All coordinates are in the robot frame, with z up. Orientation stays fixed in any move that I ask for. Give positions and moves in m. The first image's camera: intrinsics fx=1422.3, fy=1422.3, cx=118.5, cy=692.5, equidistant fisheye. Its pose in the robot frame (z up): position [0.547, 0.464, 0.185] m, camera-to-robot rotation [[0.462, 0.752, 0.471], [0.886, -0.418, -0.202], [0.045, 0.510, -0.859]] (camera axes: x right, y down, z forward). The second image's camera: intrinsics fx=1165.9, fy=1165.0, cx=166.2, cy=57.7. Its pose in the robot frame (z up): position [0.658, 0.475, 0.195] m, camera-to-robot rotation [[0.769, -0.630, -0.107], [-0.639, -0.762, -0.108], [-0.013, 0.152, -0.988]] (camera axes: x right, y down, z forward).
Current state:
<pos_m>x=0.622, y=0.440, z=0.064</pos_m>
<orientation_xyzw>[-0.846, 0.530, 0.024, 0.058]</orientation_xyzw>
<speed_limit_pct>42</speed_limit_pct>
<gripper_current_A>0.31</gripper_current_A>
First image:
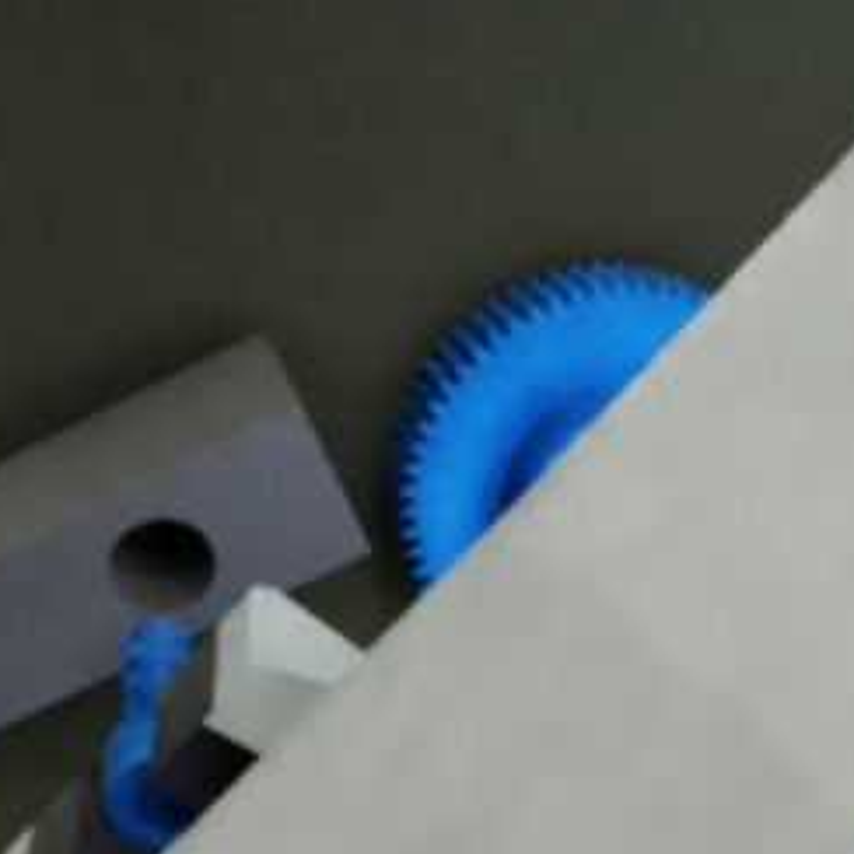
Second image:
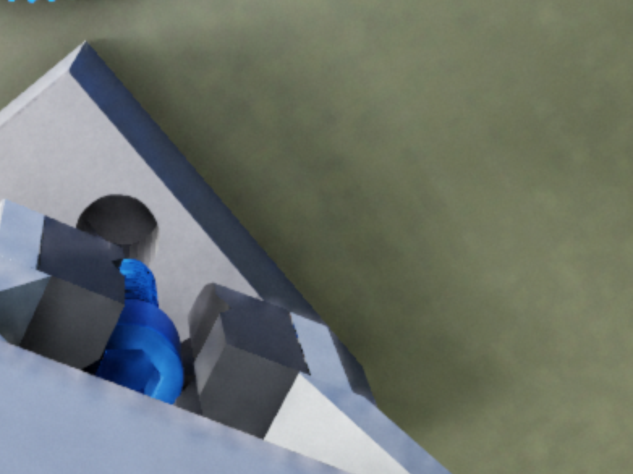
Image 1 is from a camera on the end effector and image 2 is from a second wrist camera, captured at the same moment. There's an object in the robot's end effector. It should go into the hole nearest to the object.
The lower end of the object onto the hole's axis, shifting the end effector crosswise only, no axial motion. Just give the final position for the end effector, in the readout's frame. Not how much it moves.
x=0.621, y=0.442, z=0.064
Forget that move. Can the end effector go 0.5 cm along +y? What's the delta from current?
x=0.000, y=0.005, z=0.000
